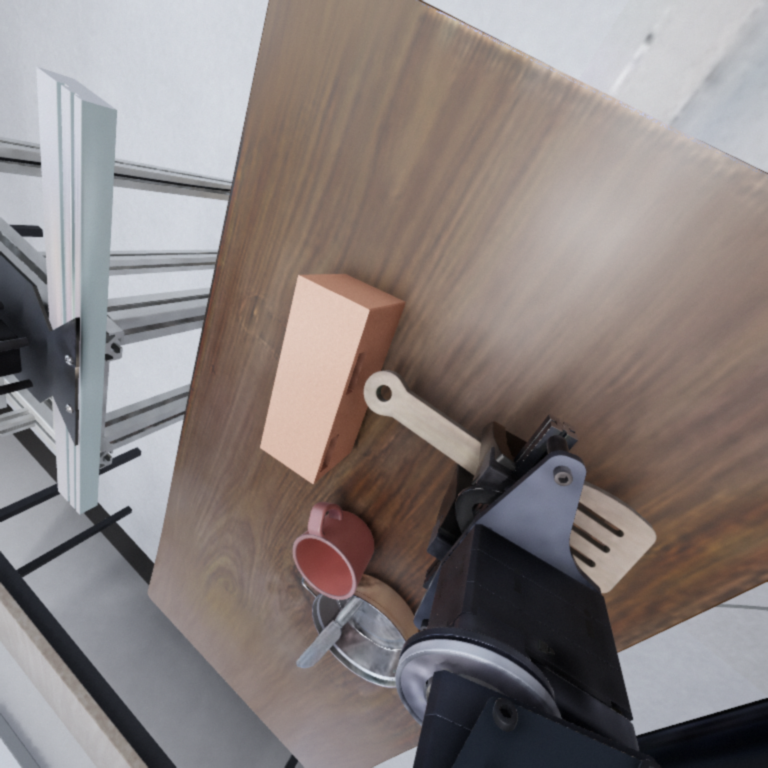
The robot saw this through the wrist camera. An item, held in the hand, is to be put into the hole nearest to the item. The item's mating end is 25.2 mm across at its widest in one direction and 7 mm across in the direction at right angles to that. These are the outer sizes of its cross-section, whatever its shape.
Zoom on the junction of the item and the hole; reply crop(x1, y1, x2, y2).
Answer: crop(290, 260, 530, 500)
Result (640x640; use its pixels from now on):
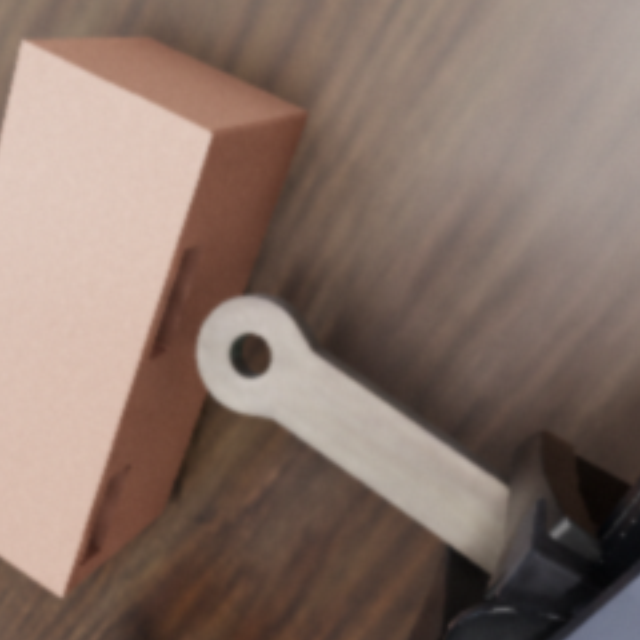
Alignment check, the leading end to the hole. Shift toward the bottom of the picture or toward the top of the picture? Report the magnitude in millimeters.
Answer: up, 0.2 mm
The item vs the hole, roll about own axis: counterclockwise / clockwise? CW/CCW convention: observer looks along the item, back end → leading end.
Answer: clockwise
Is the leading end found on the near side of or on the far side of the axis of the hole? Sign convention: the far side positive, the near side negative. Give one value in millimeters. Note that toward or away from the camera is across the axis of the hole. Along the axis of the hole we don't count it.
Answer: 3.9
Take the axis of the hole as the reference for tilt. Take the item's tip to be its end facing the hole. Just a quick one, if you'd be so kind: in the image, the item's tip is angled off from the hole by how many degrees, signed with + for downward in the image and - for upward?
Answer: -6°
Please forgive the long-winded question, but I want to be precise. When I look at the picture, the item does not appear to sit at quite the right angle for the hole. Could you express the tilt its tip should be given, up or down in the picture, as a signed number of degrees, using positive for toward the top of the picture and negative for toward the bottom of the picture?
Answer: -6°
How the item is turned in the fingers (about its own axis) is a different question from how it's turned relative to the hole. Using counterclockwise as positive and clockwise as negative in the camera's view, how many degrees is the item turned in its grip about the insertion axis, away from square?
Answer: -12°
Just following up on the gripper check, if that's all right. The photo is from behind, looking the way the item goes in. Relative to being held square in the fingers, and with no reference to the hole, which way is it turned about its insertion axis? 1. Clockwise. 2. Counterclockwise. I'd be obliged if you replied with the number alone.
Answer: 1
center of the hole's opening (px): (176, 302)
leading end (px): (210, 321)
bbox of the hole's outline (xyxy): [147, 241, 206, 361]
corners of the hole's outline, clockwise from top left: (184, 250), (206, 241), (169, 349), (147, 361)
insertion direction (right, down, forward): [-0.84, -0.46, 0.28]
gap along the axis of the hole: 7.5 mm
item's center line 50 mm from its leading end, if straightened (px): (415, 436)
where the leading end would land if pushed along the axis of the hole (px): (181, 306)
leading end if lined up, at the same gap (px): (205, 318)
